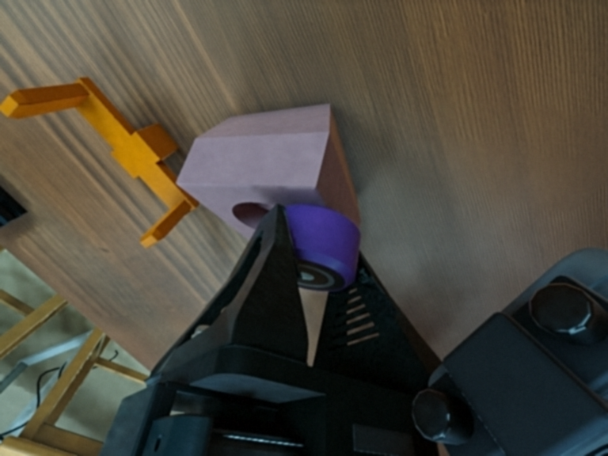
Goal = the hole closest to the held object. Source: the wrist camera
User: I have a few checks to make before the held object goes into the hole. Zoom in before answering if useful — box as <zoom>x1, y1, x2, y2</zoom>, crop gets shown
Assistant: <zoom>170, 30, 530, 390</zoom>
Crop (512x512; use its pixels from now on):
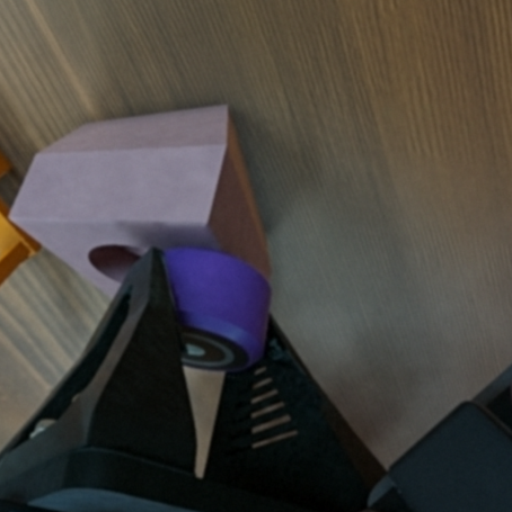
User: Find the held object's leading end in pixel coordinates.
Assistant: (207, 279)
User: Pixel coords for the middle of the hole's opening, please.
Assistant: (146, 273)
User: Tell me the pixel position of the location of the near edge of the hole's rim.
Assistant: (148, 249)
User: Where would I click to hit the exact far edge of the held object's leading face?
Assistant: (197, 303)
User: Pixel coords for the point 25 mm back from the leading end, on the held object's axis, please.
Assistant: (192, 344)
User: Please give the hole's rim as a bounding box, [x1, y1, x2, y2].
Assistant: [88, 244, 204, 296]
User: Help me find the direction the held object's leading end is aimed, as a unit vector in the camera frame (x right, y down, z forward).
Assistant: [0.21, -0.86, 0.47]
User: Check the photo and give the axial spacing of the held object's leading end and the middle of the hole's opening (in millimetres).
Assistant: 3.2 mm
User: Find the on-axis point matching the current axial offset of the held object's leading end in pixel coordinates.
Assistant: (144, 281)
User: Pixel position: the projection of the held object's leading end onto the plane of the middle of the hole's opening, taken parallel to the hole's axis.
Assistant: (209, 270)
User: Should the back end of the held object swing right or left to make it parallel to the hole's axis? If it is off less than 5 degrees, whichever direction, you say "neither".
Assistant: neither
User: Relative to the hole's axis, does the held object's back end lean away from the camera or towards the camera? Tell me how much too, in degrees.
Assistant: towards, 7 degrees
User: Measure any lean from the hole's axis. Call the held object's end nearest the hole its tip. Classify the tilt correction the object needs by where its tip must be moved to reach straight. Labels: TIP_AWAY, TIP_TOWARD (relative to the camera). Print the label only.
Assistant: TIP_TOWARD
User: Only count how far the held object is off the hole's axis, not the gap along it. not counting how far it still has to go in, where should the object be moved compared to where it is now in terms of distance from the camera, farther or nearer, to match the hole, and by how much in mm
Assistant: farther, 19.5 mm
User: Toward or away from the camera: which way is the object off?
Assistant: Toward the camera
